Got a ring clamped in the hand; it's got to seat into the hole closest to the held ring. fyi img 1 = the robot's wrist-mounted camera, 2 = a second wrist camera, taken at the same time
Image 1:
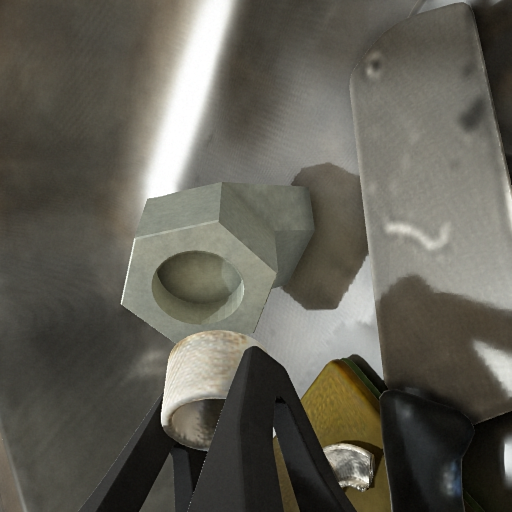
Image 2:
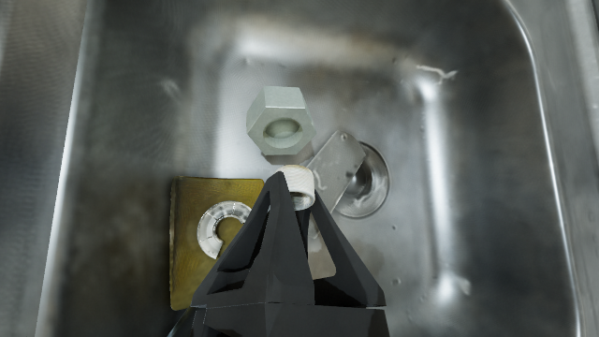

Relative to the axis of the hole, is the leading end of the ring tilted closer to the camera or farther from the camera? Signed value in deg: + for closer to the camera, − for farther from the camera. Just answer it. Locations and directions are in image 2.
+1
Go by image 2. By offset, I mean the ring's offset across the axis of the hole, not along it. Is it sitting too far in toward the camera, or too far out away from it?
Too far out away from it
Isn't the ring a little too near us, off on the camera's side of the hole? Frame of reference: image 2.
No
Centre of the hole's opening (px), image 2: (283, 134)
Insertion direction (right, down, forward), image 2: [-0.16, -0.77, 0.62]
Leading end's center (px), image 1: (219, 361)
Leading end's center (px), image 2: (293, 176)
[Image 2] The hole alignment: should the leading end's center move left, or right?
Left
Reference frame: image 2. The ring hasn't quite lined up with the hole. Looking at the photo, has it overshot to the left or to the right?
It has overshot to the right.
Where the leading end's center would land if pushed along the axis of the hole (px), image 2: (287, 141)
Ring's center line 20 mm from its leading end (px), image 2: (292, 201)
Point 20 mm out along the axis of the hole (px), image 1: (193, 326)
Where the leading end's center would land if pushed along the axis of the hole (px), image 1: (223, 285)
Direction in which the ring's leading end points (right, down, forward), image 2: [0.00, -0.79, 0.61]
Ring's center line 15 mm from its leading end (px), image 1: (217, 407)
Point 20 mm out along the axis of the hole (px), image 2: (285, 151)
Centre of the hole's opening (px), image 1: (197, 289)
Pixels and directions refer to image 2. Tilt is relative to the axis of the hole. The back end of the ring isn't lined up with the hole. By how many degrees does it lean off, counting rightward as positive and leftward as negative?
-9°
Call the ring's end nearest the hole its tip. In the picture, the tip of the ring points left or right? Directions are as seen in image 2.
right
